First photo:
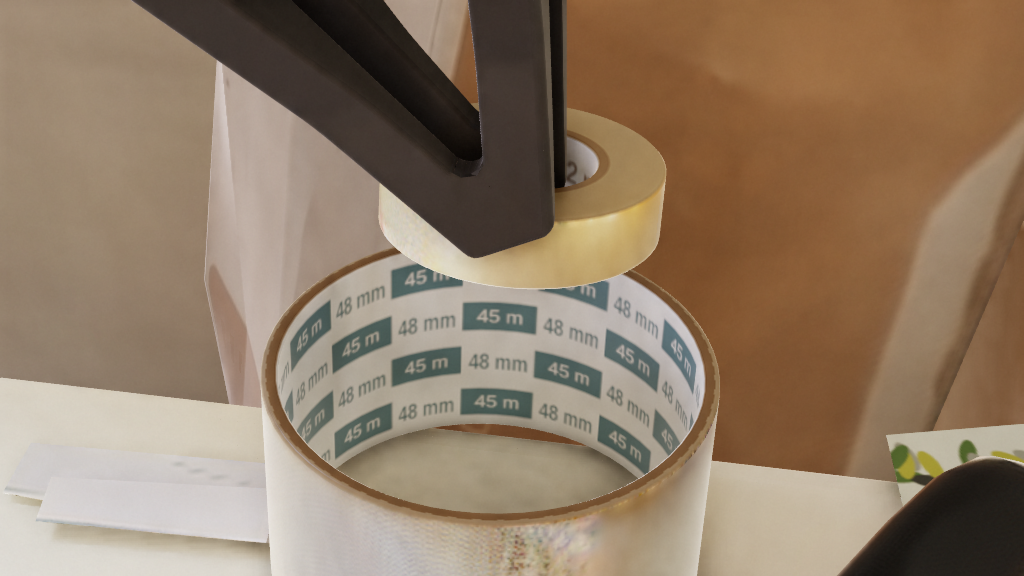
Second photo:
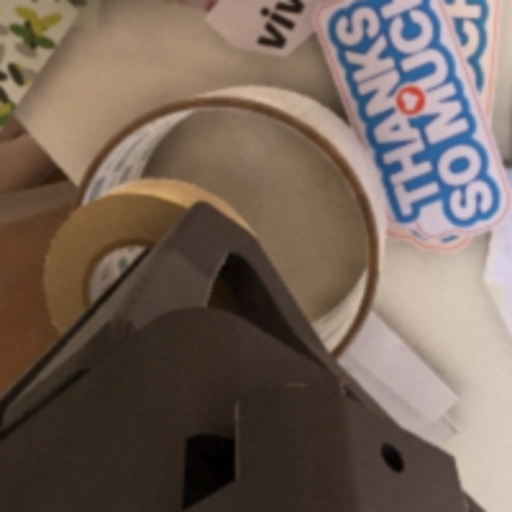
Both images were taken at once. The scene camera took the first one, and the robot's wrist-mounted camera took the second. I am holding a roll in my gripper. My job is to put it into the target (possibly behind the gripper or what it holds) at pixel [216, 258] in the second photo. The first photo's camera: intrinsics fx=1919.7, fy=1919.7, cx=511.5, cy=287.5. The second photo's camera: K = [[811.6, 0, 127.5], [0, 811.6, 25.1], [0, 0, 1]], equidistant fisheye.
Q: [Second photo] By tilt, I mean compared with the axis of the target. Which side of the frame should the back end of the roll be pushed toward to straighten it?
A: Right

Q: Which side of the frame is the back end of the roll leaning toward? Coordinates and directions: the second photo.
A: Left

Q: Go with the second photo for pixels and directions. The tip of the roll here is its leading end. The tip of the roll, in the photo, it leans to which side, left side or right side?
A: right

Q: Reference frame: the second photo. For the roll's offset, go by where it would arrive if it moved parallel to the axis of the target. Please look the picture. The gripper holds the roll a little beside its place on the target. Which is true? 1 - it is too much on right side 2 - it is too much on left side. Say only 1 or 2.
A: 2

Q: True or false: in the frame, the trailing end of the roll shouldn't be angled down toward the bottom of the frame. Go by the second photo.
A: True

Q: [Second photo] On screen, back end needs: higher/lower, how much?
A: Higher, 6°

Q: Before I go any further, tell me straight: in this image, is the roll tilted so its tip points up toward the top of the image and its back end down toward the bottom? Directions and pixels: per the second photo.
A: Yes

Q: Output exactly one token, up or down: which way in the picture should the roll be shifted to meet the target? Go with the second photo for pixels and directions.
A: down
